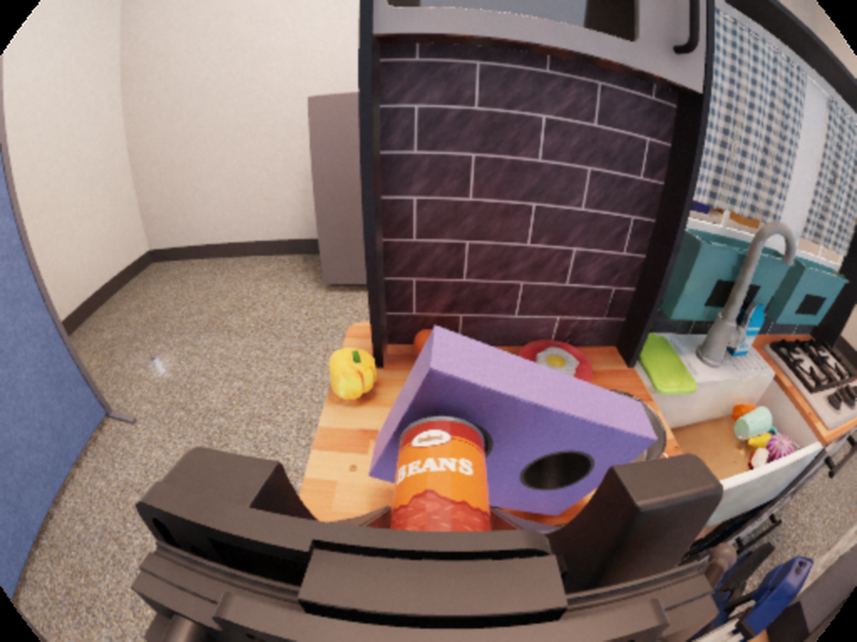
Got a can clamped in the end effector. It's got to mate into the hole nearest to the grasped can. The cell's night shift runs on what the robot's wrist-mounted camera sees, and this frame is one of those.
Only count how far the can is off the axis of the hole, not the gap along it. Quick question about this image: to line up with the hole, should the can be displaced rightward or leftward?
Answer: It should be displaced rightward.
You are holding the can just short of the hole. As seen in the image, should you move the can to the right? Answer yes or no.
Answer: Yes
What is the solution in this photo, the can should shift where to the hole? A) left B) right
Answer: B
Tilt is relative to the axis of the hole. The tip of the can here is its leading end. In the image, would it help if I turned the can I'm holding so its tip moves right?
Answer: Yes
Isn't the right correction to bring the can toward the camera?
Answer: No
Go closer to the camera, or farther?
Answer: Farther.
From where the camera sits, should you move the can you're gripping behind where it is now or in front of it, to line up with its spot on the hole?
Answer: Behind
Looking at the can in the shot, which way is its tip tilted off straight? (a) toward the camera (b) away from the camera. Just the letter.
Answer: b
